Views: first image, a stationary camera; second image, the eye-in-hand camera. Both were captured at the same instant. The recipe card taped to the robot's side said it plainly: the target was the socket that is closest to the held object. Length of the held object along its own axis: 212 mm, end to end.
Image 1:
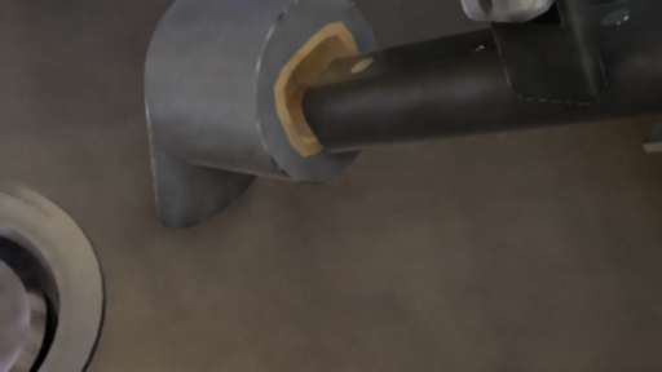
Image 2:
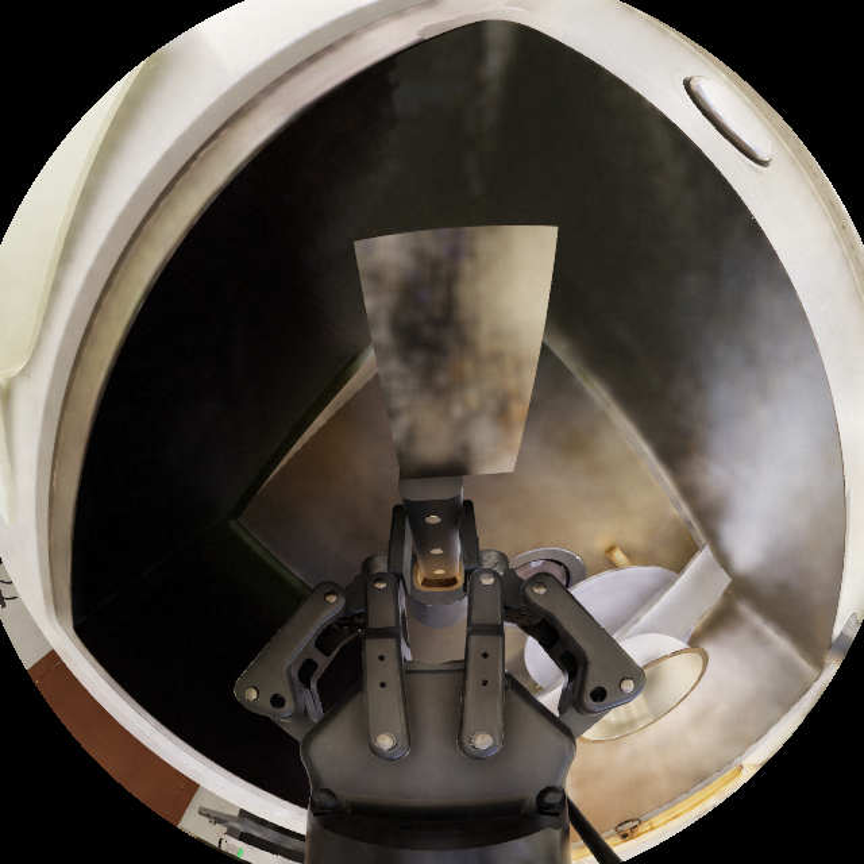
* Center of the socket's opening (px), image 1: (322, 88)
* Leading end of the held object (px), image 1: (336, 104)
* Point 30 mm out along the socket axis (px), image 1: (408, 98)
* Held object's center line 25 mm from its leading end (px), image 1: (400, 93)
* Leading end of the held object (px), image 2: (440, 565)
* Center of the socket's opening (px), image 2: (438, 573)
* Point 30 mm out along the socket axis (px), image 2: (436, 550)
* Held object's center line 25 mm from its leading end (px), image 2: (438, 554)
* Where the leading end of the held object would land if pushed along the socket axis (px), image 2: (440, 568)
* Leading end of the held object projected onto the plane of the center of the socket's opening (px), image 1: (324, 102)
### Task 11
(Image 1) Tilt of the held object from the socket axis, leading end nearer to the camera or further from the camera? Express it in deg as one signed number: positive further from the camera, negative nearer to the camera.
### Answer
9
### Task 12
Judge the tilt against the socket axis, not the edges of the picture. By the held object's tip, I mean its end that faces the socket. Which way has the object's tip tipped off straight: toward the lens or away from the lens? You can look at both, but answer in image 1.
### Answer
Away from the lens, by 9°.
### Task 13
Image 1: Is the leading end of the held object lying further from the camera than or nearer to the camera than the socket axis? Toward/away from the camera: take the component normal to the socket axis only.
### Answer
Further
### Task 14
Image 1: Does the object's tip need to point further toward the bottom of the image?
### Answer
No
